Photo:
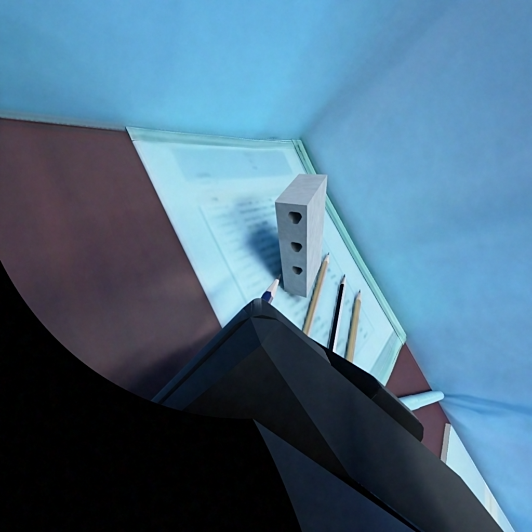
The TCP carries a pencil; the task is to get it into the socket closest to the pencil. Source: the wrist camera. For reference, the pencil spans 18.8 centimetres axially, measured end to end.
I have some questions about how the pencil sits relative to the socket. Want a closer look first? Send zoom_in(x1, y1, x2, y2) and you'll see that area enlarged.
zoom_in(230, 230, 330, 330)
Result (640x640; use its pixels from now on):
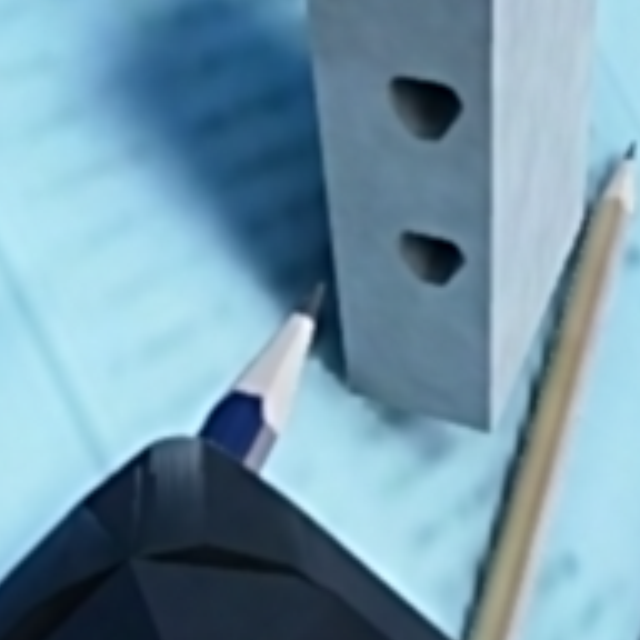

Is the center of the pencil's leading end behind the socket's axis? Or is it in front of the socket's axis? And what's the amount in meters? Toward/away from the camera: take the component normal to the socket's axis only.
0.0016 m behind

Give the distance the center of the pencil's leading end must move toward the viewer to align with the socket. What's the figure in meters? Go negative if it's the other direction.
0.0016

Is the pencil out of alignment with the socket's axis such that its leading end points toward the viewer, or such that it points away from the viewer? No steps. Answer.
away

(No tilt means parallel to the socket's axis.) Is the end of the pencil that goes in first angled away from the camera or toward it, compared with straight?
away

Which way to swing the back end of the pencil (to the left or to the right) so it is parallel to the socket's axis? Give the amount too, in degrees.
1 deg left
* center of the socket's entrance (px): [423, 106]
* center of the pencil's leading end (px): [322, 283]
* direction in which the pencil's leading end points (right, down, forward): [0.40, -0.64, 0.66]
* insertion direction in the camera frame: [0.44, -0.66, 0.61]
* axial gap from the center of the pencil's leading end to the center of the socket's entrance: 0.0287 m
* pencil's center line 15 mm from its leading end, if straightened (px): [261, 389]
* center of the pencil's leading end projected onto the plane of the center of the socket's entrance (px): [419, 115]
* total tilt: 4 deg
